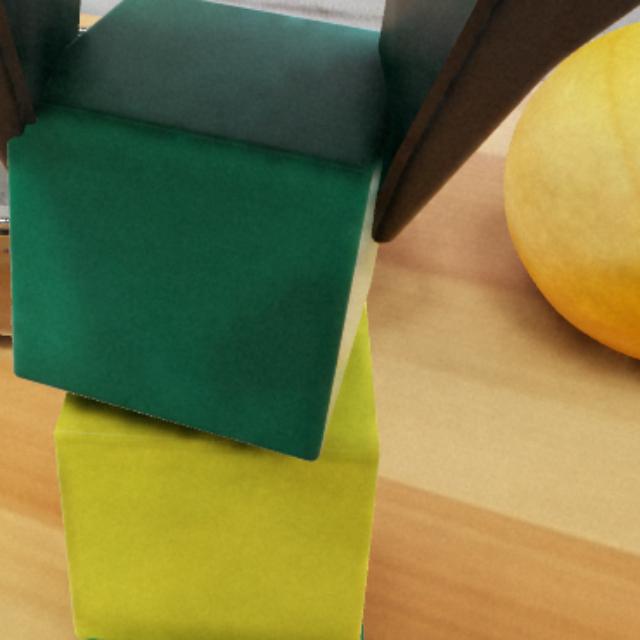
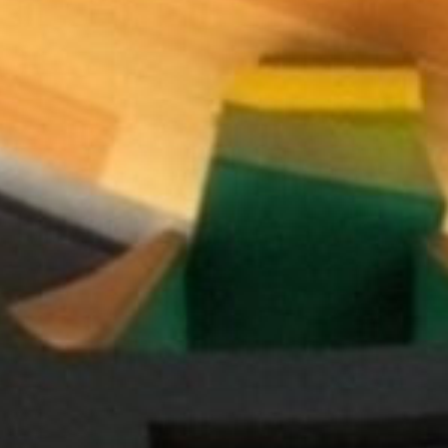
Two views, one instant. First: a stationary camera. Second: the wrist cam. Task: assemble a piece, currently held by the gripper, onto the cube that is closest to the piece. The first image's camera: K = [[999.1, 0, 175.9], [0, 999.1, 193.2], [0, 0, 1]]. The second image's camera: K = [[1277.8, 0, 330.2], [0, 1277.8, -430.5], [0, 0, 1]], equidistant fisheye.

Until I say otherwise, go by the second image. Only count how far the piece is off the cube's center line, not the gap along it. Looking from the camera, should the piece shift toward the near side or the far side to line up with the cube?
Near side
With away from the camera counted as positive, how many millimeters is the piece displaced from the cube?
1 mm
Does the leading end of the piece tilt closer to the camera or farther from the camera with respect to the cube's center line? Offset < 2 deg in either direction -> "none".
none
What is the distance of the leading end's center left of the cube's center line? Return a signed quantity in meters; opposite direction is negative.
+0.002
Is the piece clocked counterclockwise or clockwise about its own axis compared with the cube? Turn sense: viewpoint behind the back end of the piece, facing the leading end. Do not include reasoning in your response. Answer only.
clockwise
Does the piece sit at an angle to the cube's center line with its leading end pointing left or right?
left
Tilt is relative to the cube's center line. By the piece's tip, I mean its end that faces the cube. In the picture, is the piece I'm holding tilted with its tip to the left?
Yes
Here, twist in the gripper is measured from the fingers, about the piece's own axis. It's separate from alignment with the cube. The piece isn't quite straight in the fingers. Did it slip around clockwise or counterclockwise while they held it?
It slipped around clockwise, 13 degrees.
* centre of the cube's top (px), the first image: (224, 340)
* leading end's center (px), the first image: (205, 328)
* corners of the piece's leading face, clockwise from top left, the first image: (123, 225), (370, 284), (316, 467), (10, 379)
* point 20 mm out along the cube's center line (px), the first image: (224, 168)
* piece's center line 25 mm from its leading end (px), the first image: (228, 104)
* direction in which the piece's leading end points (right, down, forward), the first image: [-0.06, 0.86, 0.51]
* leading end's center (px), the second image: (301, 212)
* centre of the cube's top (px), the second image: (315, 206)
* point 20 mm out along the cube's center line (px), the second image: (306, 255)
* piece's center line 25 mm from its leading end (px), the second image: (305, 276)
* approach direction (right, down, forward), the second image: [0.05, 0.17, 0.99]
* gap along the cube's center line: 0.002 m
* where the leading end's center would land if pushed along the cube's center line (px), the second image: (302, 208)
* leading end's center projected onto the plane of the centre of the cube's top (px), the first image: (205, 341)
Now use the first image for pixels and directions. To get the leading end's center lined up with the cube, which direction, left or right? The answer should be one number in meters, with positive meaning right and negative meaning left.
+0.002
